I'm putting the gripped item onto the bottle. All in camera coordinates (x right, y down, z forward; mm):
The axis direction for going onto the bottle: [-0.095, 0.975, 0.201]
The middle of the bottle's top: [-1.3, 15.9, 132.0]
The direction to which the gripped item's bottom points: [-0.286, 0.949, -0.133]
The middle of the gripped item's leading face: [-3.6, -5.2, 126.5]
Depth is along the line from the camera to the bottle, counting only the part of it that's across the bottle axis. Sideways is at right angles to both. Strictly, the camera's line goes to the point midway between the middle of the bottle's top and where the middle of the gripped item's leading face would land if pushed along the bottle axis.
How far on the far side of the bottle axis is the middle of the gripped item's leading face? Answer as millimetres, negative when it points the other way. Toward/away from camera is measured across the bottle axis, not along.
-1.2
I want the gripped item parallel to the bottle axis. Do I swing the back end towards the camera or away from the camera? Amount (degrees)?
19 deg towards
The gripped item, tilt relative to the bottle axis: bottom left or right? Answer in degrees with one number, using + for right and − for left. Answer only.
-11
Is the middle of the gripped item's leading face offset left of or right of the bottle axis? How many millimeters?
4.3 mm left
